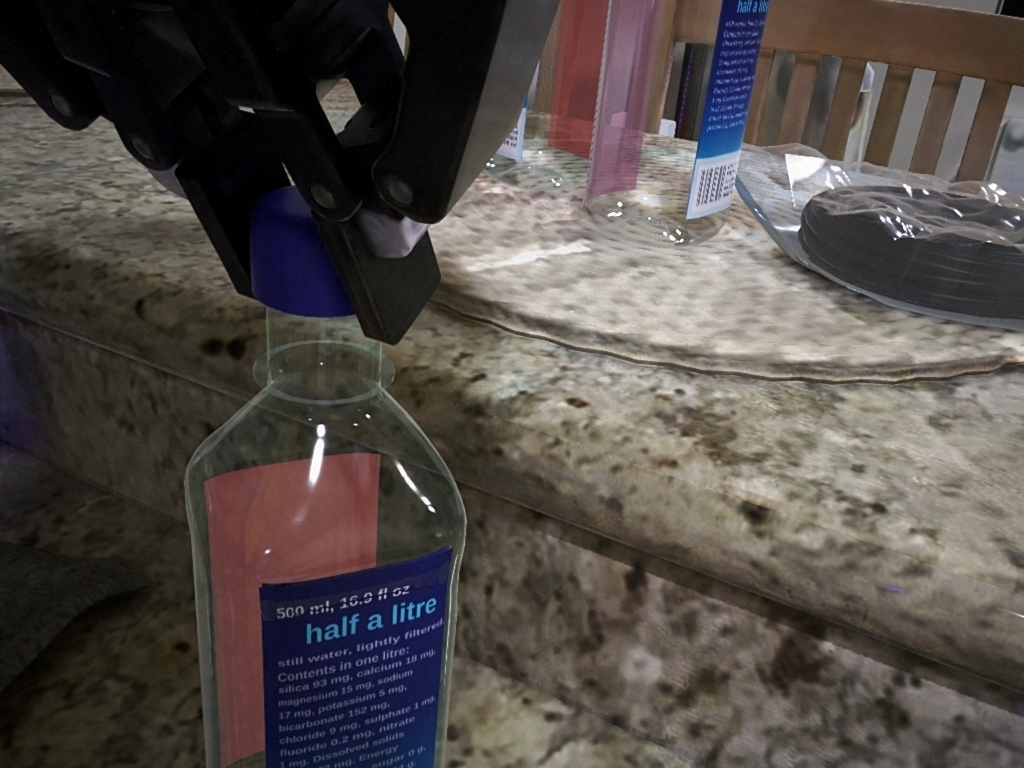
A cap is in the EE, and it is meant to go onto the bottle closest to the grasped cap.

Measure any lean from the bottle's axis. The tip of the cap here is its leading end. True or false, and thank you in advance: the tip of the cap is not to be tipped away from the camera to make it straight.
True
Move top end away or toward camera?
away
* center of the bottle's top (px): (325, 311)
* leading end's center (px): (325, 288)
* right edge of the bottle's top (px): (383, 313)
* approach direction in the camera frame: [-0.09, 0.90, 0.43]
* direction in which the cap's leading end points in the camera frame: [-0.07, 0.87, 0.48]
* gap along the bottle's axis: 5.4 mm
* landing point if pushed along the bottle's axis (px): (325, 311)
